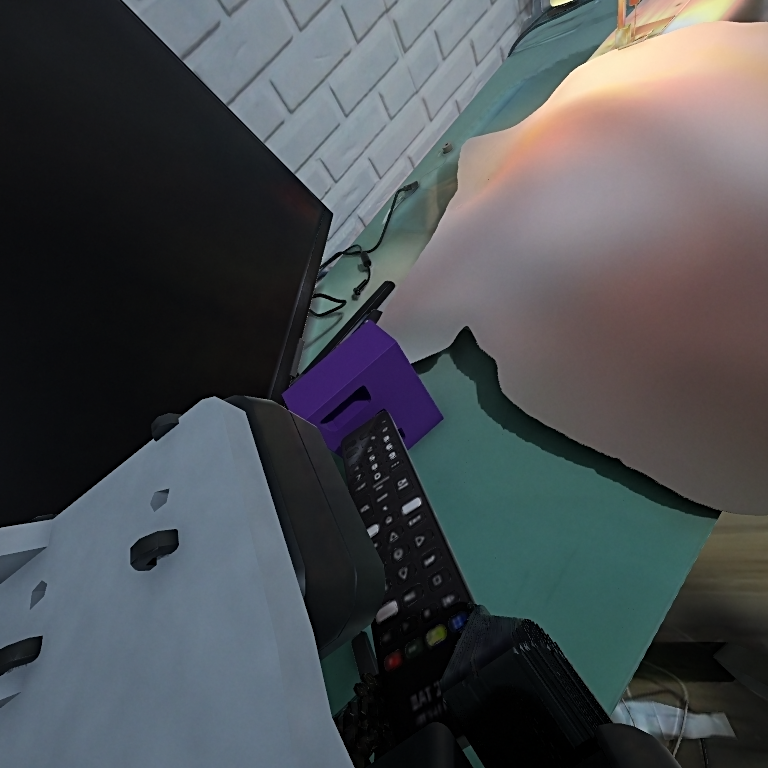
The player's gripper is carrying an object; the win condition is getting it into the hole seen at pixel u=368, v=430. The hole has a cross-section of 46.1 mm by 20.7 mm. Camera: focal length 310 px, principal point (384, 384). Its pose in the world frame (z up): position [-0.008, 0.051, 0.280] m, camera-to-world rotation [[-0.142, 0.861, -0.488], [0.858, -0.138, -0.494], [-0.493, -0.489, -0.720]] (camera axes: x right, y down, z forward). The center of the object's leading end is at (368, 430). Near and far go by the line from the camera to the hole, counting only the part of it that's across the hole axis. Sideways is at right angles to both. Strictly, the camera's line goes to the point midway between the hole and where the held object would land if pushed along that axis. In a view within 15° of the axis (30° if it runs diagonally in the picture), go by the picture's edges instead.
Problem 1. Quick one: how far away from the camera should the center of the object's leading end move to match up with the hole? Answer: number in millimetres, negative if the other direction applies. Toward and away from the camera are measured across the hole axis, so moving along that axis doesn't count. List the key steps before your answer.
Leading end at (368, 430), hole at (368, 430)
Gap along the axis ≈ 15.2 mm
Pushed straight in, it lands at (360, 419)
Its miss has a component of 14.4 px toward the camera
Scale that way ≈ 0.76 px/mm
Offset = 14.4 / 0.76 = 18.9 mm
Answer: 18.9
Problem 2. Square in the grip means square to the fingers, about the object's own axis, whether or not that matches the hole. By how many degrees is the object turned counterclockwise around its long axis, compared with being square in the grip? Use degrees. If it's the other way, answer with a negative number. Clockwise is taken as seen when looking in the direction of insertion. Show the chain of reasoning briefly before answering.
Across its leading end, its midline runs from (347, 444) to (389, 416)
Square in the fingers, that would run from (348, 445) to (389, 416)
So it's rolled about 1° clockwise
Answer: -1
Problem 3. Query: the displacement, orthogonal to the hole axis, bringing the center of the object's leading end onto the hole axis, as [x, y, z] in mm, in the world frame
[2.5, -2.6, -18.6]
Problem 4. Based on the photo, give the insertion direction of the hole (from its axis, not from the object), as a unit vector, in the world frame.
[-0.72, -0.70, 0.00]
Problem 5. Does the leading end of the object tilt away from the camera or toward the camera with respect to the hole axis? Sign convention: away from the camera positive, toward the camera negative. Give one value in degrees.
15
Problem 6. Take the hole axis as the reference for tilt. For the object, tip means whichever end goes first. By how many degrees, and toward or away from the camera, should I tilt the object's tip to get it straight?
15 degrees, toward the camera.
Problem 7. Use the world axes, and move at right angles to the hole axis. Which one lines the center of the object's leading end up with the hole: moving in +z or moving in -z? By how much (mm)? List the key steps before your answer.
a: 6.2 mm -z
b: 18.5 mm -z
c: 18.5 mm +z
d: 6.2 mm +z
Move right ≈ 0.1 mm, along [-0.68, 0.70, -0.20]
Move away from the camera ≈ 18.9 mm, along [0.14, -0.14, -0.98]
z: 0.1 × -0.2 + 18.9 × -0.98 = -18.5 mm
Answer: b
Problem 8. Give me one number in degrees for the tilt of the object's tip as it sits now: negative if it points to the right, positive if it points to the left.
-11°
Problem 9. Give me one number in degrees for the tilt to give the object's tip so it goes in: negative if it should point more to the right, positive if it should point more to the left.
+11°
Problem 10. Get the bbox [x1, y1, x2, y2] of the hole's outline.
[344, 409, 389, 449]
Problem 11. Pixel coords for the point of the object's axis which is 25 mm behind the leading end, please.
(374, 450)
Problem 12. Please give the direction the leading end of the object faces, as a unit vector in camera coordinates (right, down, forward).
[-0.22, -0.45, 0.86]
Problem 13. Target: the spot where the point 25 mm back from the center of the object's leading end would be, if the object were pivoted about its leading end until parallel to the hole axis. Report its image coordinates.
(384, 451)
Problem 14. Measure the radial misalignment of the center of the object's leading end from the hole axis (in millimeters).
18.9
